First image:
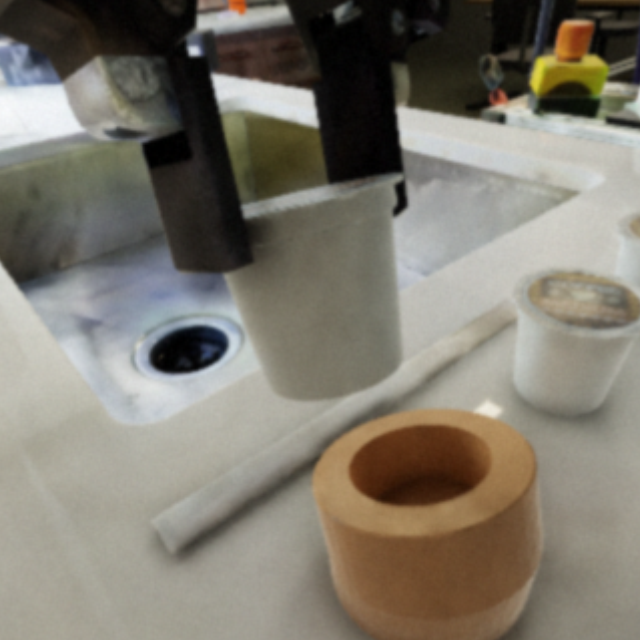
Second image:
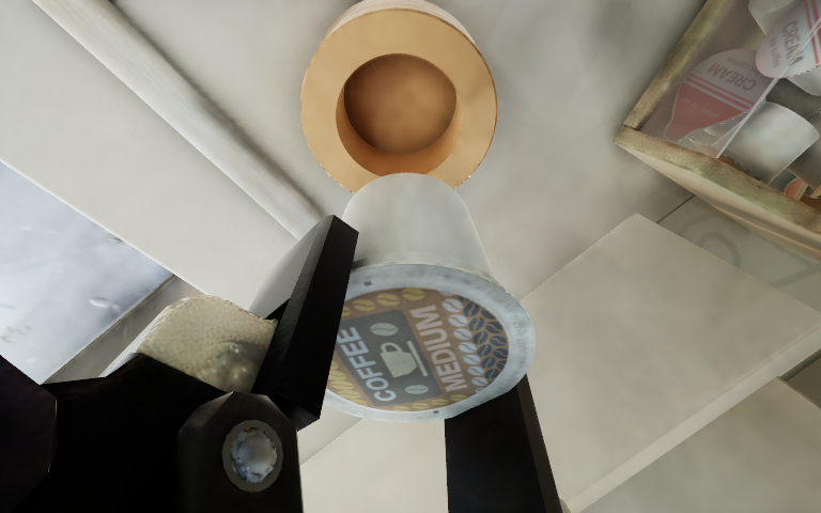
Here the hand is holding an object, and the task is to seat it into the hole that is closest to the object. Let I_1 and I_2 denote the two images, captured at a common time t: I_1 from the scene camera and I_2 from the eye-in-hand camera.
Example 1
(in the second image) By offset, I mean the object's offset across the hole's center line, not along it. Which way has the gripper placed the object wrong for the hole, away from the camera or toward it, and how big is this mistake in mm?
Away from the camera, 18 mm.
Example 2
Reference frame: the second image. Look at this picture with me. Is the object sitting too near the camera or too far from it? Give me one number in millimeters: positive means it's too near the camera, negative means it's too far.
-18 mm
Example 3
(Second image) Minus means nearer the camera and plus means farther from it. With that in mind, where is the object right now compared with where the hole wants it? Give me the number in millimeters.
+18 mm
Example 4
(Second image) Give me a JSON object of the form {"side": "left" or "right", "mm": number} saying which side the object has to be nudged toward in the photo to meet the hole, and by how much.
{"side": "left", "mm": 3}
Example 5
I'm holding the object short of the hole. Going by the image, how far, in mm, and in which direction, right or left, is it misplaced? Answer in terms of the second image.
3 mm, right
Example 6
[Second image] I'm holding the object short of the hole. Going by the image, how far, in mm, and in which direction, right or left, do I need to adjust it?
3 mm, left
